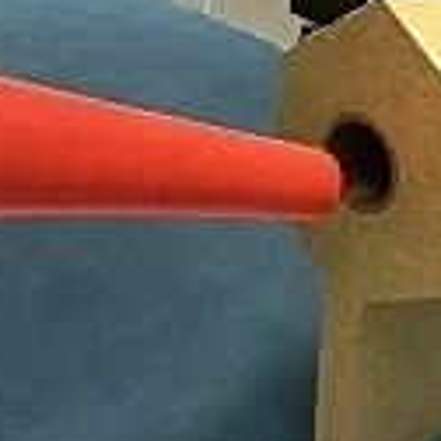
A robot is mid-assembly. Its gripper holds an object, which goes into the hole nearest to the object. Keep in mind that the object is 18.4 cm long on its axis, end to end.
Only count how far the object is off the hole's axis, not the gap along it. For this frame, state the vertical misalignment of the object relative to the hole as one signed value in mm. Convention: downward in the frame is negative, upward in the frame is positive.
-1.5 mm

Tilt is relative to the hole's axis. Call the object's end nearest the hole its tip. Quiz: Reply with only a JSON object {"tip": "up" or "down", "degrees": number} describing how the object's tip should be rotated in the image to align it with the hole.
{"tip": "up", "degrees": 12.1}

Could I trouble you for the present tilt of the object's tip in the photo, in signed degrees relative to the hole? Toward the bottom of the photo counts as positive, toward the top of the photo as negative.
+12.1°

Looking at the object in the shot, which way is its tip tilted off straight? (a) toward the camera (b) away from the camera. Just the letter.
b

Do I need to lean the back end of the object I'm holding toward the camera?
No.

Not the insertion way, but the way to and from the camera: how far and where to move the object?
1.0 mm closer to the camera
